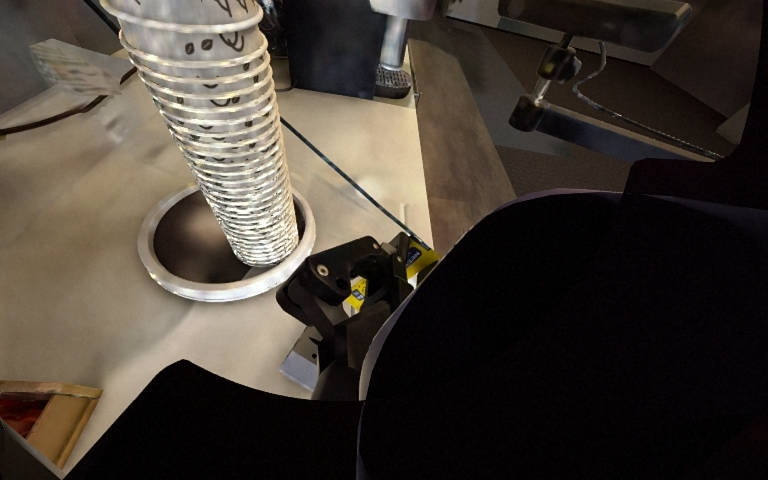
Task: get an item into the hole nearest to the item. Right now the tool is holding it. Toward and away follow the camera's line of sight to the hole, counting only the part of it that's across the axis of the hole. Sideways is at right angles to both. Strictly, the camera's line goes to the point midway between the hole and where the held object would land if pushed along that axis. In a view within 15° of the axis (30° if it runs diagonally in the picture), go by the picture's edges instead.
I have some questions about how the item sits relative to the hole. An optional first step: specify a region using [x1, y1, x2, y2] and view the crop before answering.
[280, 200, 470, 390]
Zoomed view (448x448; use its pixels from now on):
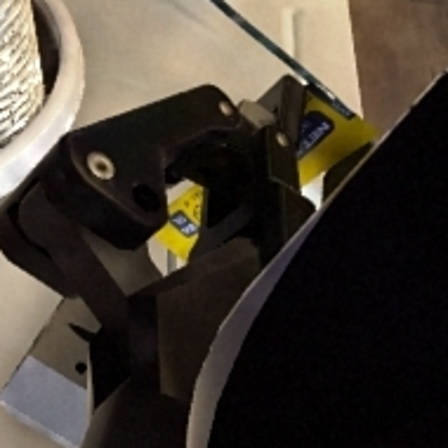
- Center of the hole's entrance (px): x=95, y=340
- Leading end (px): x=169, y=248
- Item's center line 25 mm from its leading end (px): x=207, y=218
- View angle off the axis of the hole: 38.0 degrees
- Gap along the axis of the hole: 67.8 mm
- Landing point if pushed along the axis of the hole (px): x=97, y=337

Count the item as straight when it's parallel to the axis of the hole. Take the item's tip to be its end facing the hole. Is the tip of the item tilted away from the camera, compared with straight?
Yes

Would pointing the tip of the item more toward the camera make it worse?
No

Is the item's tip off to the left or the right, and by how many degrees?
The left, 9.3°

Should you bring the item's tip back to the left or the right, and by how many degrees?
The right, 9.3°
